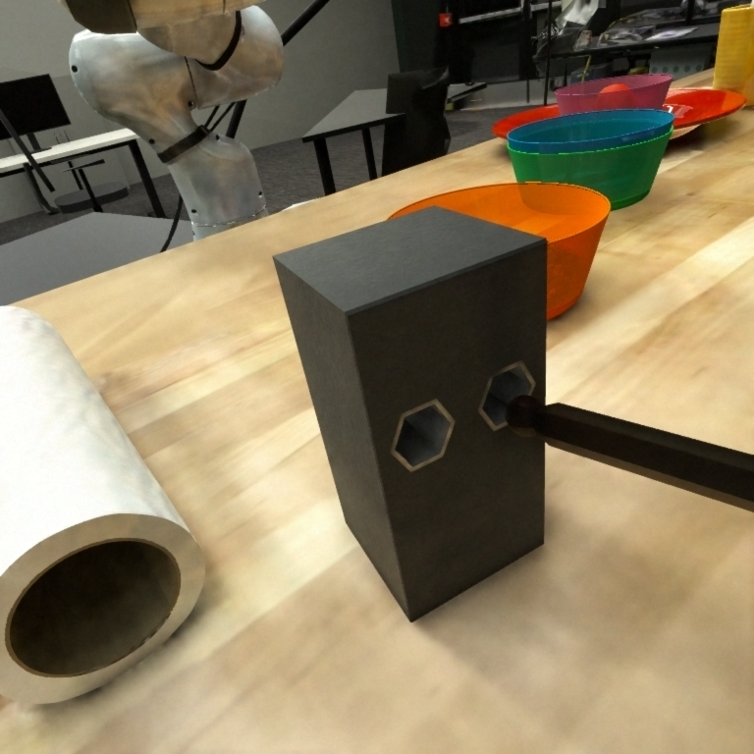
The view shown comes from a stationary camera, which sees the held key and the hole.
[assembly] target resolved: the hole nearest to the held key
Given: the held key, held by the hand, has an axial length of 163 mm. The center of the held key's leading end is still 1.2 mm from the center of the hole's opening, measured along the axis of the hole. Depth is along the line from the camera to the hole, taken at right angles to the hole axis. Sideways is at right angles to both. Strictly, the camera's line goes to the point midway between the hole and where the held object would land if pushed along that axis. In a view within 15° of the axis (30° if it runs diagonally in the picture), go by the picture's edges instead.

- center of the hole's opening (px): (507, 396)
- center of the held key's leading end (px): (510, 411)
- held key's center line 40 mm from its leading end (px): (699, 469)
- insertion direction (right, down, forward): [-0.46, -0.41, 0.79]
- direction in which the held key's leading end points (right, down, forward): [-0.72, -0.23, 0.66]
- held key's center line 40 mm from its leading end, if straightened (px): (657, 516)
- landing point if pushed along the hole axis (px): (507, 409)
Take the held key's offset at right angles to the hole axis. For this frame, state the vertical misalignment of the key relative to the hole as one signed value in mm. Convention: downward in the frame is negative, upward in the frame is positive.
-2.5 mm
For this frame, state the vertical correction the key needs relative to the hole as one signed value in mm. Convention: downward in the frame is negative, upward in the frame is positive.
+2.5 mm
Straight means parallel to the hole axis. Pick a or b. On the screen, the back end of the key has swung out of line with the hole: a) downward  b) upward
b
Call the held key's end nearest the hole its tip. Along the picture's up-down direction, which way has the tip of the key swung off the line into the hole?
Downward
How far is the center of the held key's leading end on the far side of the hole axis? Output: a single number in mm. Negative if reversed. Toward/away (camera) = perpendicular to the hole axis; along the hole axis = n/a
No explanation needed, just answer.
+2.6
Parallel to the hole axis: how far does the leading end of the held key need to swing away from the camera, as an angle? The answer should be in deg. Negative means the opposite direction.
+11
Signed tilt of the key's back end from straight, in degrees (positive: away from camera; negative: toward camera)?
+11°
